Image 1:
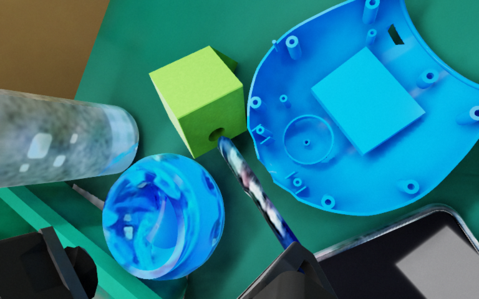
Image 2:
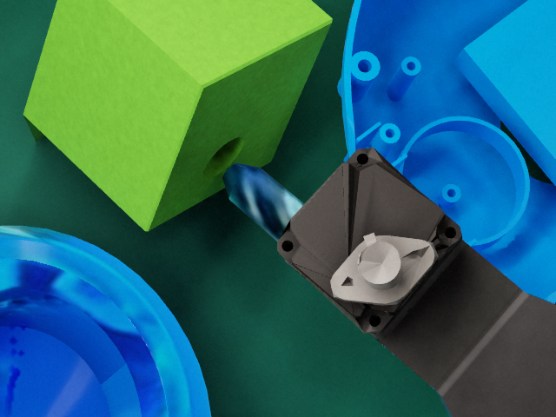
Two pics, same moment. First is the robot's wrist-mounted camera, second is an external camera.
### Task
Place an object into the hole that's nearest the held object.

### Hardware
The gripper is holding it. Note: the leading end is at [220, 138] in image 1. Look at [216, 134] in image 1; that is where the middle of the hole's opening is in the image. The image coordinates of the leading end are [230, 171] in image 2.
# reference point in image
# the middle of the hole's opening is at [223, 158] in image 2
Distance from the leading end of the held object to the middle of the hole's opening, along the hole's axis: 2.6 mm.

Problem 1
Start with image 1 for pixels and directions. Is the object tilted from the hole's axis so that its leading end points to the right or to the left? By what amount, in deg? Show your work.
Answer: Leading end at [220, 138]
50 mm back along its center line: [251, 185]
If it were straight, that would be at [254, 186]
The difference has a component of 1.3 px to the left
At about 1.4 px/mm, that's 1.3 / 1.4 = 0.9 mm
Its back end leans asin(0.9 / 50) = 1° that way, so its leading end points to the right
Answer: Right, 1°
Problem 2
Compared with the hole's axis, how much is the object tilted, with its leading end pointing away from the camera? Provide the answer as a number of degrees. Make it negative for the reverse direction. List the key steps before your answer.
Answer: Leading end at [220, 138]
50 mm back along its center line: [251, 185]
If it were straight, that would be at [254, 186]
The difference has a component of 2.6 px nearer to the camera
At about 0.5 px/mm, that's 2.6 / 0.5 = 5.2 mm
Its back end leans asin(5.2 / 50) = 6° that way, so its leading end points further from the camera
Answer: 6
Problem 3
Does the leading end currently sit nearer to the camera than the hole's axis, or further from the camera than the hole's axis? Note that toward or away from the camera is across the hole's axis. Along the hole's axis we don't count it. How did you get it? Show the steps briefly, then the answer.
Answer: Image 1: leading end at [220, 138], hole at [216, 134]
Image 2: leading end at [230, 171], hole at [223, 158]
Let g be the gap along the axis, d the offset away from image 1's camera, and s the offset to the right in image 1
s ≈ 0.8 mm
In image 1 it looks 4.3 mm out along the axis: 0.84 g + 0.54 d = 4.3
In image 2 it looks 1.4 mm across the axis (down is positive): 0.53 d - 0.85 s = 1.4
Solving: g = 2.6 mm, d = 3.9 mm
Answer: Further
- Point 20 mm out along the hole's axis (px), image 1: [229, 152]
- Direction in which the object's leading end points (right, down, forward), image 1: [-0.47, -0.68, 0.56]
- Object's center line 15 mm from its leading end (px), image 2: [268, 203]
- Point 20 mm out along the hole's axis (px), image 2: [275, 205]
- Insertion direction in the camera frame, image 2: [-0.70, -0.64, 0.32]
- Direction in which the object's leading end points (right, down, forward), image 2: [-0.70, -0.59, 0.41]
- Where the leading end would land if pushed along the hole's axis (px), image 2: [223, 165]
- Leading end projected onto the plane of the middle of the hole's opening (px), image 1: [219, 136]
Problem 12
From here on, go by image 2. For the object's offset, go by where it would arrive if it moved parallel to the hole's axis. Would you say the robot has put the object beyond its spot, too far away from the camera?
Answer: Yes
